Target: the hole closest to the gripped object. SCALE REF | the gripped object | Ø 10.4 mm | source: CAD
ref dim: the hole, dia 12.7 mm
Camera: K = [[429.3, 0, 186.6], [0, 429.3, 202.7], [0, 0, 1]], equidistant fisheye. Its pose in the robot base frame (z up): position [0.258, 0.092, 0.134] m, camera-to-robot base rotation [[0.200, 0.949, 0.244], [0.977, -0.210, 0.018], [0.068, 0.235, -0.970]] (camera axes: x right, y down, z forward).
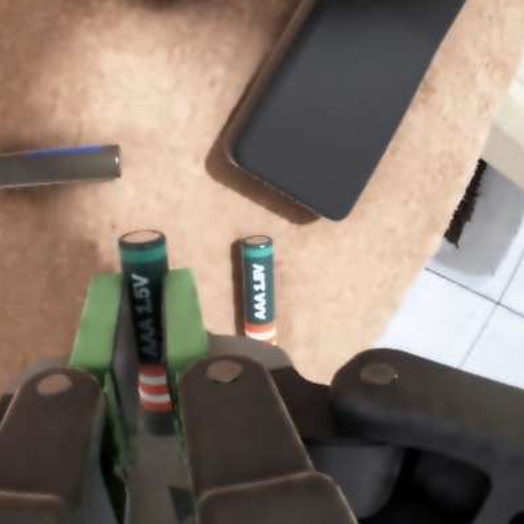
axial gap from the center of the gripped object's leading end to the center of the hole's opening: 4.4 mm
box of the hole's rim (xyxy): [140, 403, 190, 436]
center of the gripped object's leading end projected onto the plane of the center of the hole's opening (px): [164, 414]
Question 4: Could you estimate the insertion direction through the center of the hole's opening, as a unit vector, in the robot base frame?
[0.99, -0.12, 0.00]
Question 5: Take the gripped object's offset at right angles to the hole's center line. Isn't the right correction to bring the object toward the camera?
Yes
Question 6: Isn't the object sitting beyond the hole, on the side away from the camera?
Yes
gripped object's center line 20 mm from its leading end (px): [153, 335]
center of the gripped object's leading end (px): [162, 401]
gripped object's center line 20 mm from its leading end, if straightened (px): [153, 336]
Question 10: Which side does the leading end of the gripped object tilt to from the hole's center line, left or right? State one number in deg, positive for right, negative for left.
0.0
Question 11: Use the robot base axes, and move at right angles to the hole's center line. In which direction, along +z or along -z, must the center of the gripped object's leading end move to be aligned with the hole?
+z
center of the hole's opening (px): [165, 419]
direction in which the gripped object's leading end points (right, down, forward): [0.08, 0.97, 0.23]
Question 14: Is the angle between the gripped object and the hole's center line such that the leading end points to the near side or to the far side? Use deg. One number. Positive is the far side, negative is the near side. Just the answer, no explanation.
-0.5
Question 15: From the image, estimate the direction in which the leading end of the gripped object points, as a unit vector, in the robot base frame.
[0.99, -0.12, 0.01]
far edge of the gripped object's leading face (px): [160, 390]
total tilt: 0.5°
